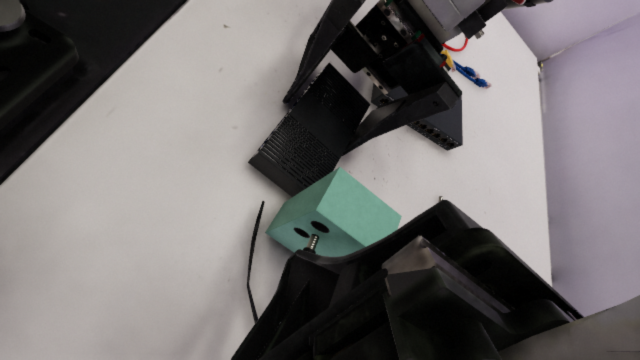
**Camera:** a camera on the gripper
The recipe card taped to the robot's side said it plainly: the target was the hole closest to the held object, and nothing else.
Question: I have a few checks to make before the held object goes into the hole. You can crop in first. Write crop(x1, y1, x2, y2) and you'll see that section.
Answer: crop(260, 180, 360, 280)
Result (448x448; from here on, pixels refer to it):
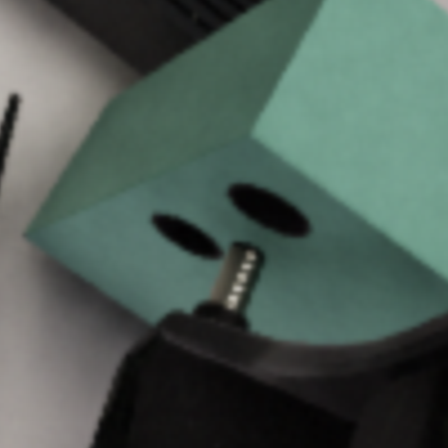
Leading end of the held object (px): (248, 250)
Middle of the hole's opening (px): (268, 210)
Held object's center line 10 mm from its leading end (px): (223, 313)
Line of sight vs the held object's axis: 69°
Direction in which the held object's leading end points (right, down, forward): [0.34, -0.77, 0.54]
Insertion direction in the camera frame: [0.44, -0.75, 0.50]
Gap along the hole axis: 3.1 mm
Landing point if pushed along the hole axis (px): (258, 231)
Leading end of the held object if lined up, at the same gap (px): (258, 229)

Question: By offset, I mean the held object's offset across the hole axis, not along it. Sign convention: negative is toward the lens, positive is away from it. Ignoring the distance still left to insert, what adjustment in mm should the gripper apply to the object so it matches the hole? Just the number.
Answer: -9.3

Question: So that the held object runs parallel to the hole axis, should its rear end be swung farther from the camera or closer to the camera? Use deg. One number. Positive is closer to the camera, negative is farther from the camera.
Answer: -2

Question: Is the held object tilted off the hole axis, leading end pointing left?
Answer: Yes
